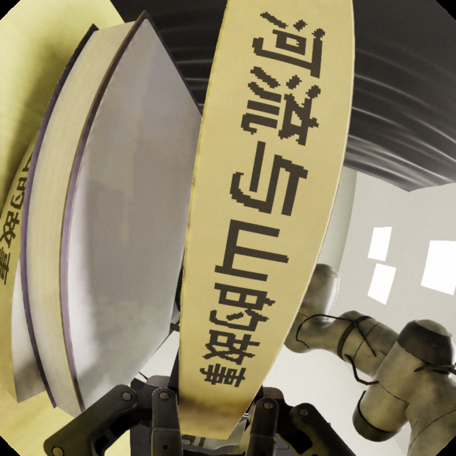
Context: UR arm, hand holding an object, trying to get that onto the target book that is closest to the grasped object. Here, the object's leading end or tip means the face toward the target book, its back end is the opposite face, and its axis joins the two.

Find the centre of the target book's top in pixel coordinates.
(151, 253)
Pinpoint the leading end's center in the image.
(211, 242)
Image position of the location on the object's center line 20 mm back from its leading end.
(239, 247)
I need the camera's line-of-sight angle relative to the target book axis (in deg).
66
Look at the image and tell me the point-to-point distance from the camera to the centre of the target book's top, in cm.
15.4 cm
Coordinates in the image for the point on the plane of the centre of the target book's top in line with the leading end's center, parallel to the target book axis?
(161, 229)
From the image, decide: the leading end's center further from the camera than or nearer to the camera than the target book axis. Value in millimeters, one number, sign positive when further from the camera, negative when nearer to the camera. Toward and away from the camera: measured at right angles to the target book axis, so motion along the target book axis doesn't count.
5.0
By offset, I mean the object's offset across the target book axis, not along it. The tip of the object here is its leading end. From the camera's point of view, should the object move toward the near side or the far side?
Toward the near side.
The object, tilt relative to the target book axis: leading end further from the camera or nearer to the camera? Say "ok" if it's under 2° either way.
Nearer
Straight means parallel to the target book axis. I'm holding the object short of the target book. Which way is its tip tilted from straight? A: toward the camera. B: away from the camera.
A
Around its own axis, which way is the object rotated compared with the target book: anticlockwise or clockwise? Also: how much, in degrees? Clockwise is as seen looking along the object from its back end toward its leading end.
14° anticlockwise
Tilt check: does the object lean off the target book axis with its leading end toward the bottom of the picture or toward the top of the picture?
Down
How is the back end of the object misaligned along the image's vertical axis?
Tilted up
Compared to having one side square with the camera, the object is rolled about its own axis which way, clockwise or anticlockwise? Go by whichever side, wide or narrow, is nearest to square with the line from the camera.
Anticlockwise
